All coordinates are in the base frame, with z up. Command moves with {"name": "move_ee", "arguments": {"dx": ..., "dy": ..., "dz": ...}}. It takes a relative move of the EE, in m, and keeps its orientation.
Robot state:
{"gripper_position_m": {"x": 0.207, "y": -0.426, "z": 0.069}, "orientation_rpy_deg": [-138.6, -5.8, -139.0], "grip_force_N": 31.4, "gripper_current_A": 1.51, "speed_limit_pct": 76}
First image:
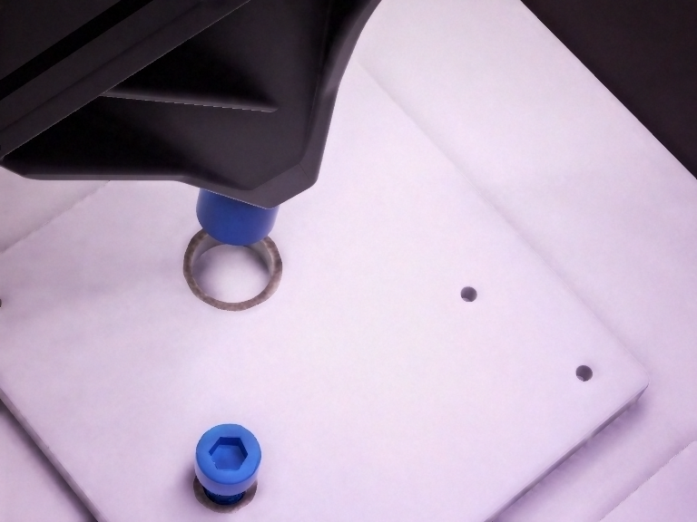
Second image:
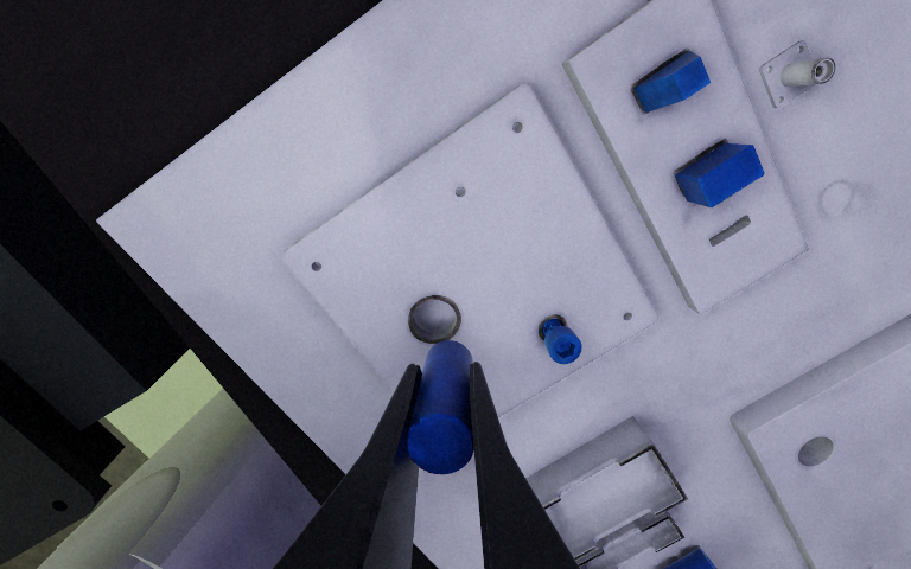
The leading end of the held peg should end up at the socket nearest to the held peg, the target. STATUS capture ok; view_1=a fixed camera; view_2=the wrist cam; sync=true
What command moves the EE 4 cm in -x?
{"name": "move_ee", "arguments": {"dx": -0.040, "dy": 0.000, "dz": 0.000}}
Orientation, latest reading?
[-138.6, -5.8, -139.0]
